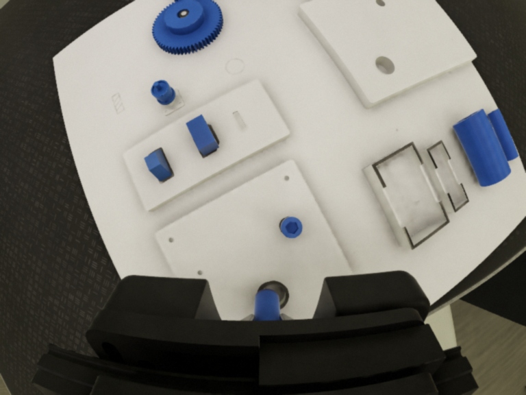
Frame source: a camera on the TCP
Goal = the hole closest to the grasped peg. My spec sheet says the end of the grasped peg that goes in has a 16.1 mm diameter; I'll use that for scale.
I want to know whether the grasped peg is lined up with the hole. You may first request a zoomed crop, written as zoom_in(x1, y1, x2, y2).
zoom_in(230, 250, 330, 350)
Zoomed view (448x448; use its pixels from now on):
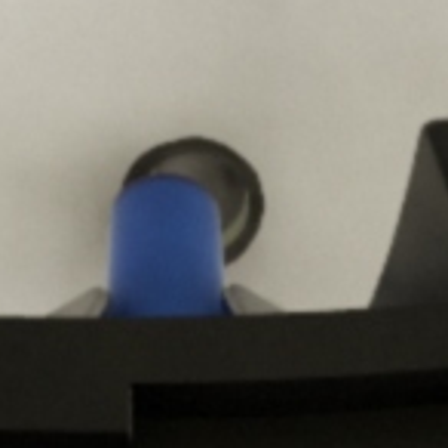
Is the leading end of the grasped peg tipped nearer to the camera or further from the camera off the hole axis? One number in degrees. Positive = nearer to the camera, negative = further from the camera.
19
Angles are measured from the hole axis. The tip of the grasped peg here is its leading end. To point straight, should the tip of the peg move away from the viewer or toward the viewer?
away
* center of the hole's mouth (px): (192, 206)
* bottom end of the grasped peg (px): (164, 215)
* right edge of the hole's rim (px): (249, 203)
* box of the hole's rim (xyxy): [135, 152, 249, 258]
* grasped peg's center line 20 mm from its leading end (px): (165, 302)
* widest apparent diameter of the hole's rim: 113 px
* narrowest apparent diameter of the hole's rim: 105 px
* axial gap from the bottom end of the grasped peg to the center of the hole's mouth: 5.7 mm
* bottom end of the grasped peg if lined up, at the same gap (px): (193, 218)
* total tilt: 19 deg
